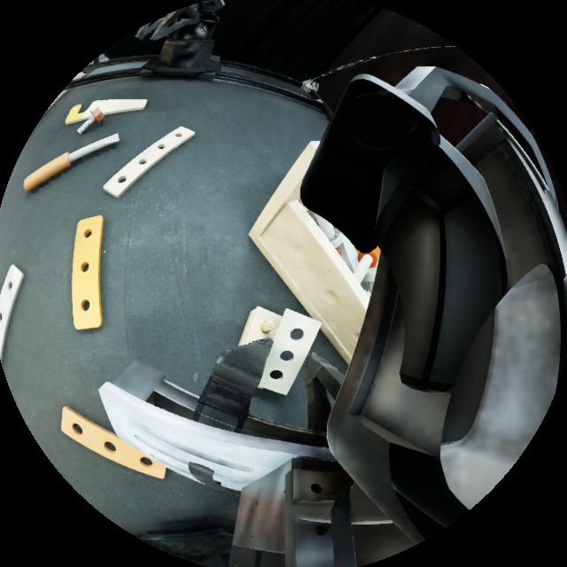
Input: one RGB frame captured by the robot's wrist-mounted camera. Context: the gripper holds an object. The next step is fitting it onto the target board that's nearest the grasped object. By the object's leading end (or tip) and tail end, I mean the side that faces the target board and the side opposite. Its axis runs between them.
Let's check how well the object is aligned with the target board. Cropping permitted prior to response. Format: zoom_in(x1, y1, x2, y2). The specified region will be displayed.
zoom_in(180, 290, 360, 470)
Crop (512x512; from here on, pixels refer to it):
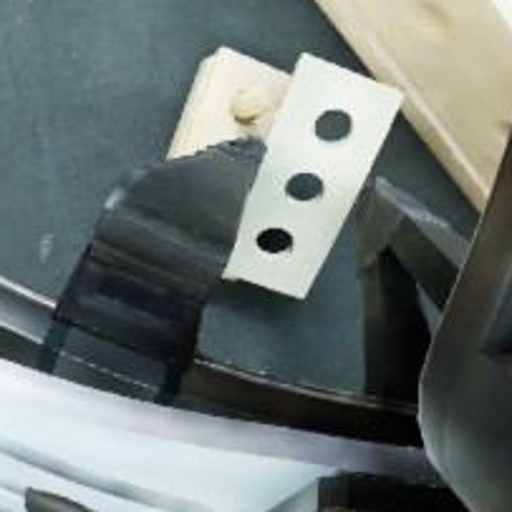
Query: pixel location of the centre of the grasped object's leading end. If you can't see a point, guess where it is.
(302, 183)
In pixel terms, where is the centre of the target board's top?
(228, 165)
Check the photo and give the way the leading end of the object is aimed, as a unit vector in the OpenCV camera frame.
[-0.05, -0.07, 1.00]
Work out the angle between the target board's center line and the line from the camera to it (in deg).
20°
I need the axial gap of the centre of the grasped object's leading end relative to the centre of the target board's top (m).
0.0211 m
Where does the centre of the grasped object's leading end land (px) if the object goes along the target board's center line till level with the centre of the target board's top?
(272, 181)
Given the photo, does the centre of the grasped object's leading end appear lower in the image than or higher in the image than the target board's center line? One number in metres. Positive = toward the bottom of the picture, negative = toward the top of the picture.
0.0040
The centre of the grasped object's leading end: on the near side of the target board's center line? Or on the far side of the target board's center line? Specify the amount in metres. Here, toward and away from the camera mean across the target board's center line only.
far side, 0.0152 m
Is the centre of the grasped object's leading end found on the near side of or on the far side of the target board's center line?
far side
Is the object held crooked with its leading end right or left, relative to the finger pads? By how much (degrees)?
Hard to tell from this view: somewhere between 32° left and 10° right. I'd look again from closer, or from another side.
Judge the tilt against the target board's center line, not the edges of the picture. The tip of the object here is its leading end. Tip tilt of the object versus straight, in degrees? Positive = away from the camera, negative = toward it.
+22°
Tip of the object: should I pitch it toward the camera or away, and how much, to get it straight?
Toward, 22°
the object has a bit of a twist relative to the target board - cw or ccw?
ccw
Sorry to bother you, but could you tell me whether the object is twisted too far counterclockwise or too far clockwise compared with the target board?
Counterclockwise
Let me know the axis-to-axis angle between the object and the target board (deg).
31°
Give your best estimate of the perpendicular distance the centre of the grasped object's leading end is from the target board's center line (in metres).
0.0157 m
